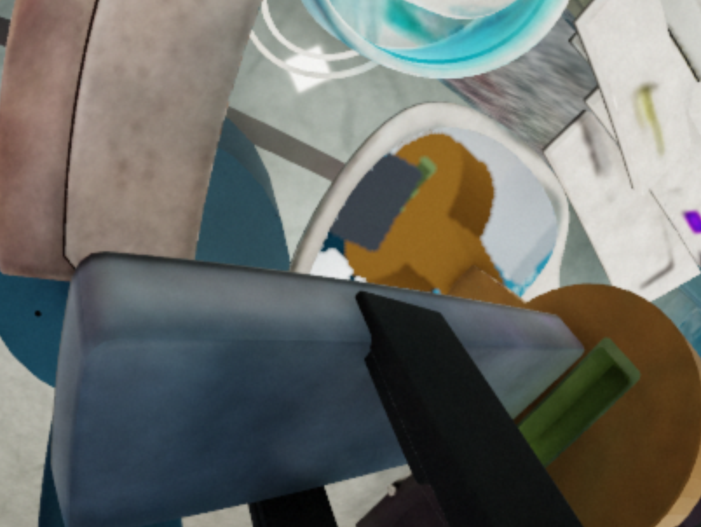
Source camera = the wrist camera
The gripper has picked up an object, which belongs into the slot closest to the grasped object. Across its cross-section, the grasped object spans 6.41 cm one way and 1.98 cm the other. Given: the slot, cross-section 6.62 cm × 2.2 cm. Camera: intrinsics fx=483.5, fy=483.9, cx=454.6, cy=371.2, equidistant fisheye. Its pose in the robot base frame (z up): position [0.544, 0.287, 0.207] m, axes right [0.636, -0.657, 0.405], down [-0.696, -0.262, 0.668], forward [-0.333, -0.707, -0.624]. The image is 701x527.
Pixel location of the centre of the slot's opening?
(560, 418)
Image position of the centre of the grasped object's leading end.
(522, 381)
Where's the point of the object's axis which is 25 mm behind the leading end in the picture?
(493, 384)
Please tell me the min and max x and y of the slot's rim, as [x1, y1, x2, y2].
[495, 345, 632, 487]
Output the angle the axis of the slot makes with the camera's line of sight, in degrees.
31
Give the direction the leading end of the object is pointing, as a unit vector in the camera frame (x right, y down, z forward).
[0.58, -0.03, 0.82]
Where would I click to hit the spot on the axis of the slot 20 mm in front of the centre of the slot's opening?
(534, 408)
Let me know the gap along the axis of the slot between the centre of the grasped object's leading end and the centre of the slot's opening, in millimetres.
7.6
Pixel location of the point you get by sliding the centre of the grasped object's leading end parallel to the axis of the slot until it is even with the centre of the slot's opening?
(532, 385)
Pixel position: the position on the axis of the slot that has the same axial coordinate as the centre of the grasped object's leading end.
(550, 414)
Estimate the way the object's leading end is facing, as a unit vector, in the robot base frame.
[0.12, -0.95, -0.29]
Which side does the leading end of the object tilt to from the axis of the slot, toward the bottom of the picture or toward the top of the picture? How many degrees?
14° up
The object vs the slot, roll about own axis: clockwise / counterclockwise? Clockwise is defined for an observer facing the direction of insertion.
Clockwise
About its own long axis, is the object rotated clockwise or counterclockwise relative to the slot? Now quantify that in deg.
5° clockwise
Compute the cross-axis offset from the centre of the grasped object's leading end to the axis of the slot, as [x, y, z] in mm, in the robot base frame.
[1.6, 0.0, 21.3]
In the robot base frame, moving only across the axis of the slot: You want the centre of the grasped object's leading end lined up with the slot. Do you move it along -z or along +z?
+z
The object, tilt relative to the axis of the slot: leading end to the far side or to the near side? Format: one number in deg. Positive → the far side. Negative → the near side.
12
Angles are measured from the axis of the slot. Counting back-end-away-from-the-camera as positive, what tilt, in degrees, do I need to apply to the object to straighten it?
12 degrees
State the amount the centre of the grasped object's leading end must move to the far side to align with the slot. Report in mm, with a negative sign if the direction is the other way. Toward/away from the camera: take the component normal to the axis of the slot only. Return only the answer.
-19.7
